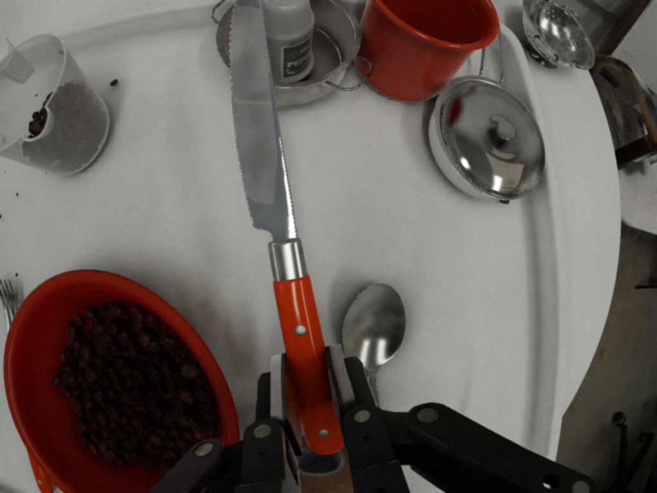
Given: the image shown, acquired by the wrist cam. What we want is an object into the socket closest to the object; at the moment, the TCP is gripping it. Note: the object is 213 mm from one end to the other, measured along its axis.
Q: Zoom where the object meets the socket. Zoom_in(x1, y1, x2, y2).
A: zoom_in(240, 303, 430, 493)
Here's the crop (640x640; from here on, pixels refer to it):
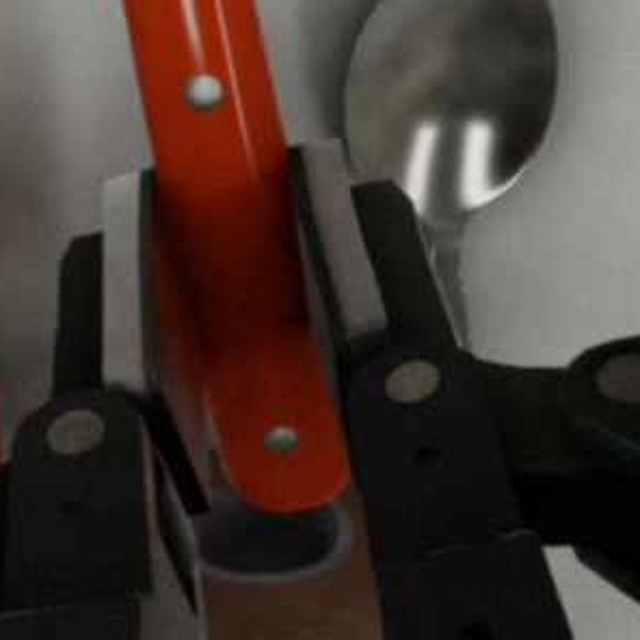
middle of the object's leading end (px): x=299, y=498
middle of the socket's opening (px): x=263, y=529
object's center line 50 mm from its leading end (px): x=230, y=201
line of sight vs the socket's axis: 32°
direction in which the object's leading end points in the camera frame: [0.17, 0.98, 0.14]

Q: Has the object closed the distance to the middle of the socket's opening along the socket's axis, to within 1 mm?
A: no
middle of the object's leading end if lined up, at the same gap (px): x=264, y=471

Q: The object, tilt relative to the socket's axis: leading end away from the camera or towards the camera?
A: towards

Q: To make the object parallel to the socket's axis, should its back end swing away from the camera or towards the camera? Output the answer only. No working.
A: towards

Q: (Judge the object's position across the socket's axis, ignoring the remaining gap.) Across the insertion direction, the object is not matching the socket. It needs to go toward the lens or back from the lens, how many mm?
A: Back from the lens, 4.8 mm.

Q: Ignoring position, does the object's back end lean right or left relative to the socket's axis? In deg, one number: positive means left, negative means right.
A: +11
